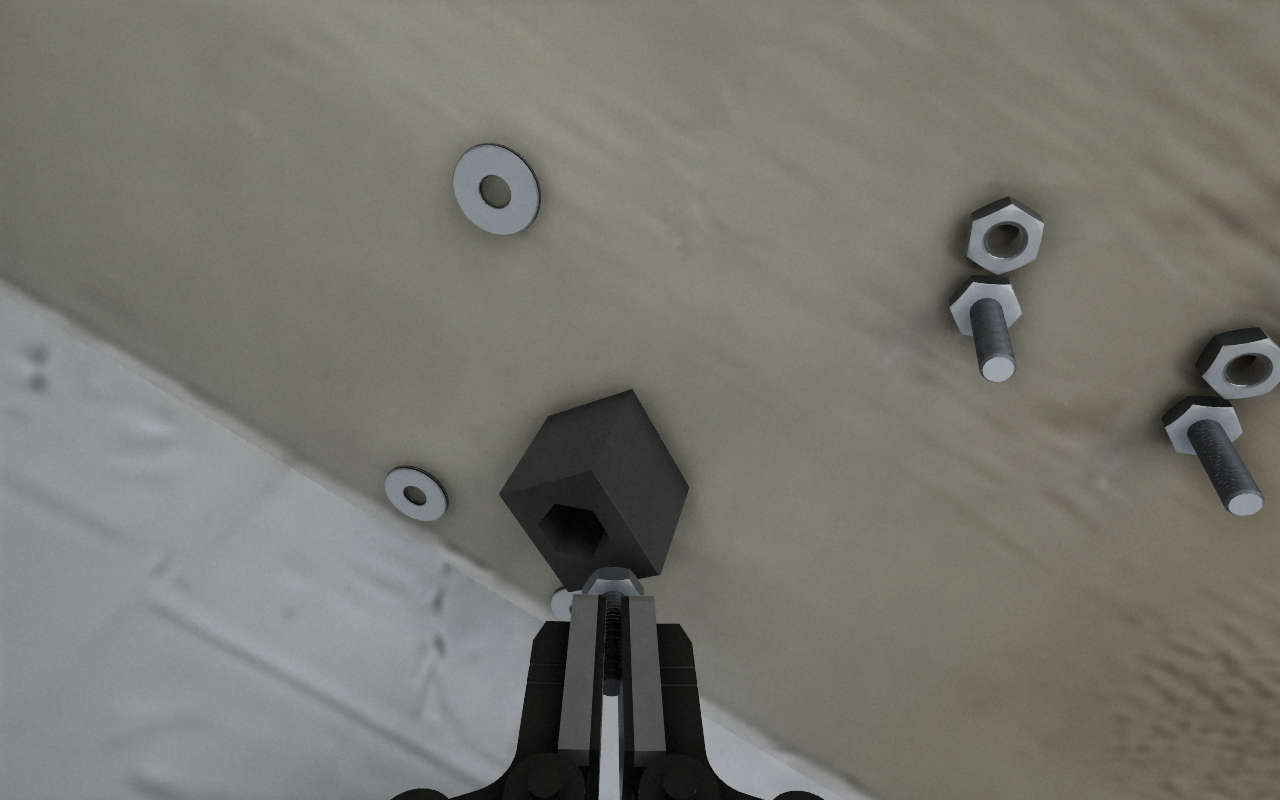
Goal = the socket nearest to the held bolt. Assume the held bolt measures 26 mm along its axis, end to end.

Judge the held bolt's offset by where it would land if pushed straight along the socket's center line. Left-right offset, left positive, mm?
-12.9 mm

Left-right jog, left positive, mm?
12.9 mm

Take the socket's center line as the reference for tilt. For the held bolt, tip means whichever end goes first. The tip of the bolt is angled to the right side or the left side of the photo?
It is angled to the left side.

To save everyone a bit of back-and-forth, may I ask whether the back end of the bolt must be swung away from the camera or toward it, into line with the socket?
Away

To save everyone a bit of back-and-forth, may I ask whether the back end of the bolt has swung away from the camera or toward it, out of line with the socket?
Toward
